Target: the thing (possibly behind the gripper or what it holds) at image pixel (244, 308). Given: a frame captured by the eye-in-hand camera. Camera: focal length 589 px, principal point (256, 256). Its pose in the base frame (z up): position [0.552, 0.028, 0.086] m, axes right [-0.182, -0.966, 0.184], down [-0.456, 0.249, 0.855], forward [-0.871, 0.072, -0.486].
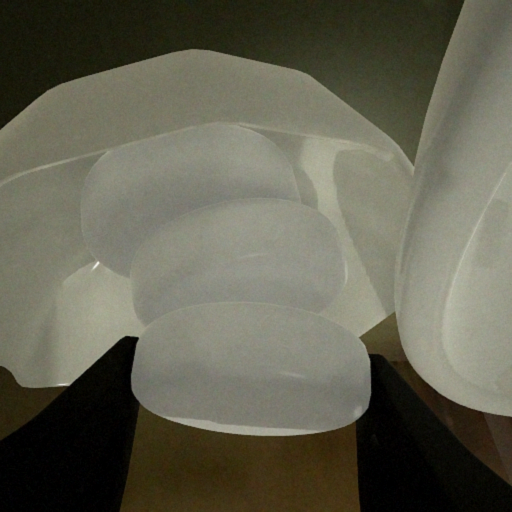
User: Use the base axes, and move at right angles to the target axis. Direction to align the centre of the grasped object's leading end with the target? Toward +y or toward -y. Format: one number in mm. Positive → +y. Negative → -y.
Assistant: 0.5

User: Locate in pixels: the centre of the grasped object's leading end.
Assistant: (253, 344)

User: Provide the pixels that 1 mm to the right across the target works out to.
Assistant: 5.0

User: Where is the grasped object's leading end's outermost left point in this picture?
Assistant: (145, 340)

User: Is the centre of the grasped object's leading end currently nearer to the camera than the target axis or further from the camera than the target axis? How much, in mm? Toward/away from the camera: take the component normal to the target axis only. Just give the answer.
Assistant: 0.2 mm nearer

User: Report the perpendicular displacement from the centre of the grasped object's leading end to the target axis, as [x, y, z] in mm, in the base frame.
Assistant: [-0.2, 0.5, 0.0]

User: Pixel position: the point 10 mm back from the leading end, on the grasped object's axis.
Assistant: (249, 395)

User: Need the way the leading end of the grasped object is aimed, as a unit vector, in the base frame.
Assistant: [-0.05, -0.24, -0.97]

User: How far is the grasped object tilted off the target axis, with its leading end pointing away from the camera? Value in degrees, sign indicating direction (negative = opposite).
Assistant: 1

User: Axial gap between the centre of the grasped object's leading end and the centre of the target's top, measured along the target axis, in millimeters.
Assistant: 7.9 mm

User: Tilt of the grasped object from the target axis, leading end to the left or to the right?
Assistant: Right

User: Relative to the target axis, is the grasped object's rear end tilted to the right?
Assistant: No

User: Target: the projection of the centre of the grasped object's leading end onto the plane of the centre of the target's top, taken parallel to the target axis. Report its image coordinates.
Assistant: (246, 308)
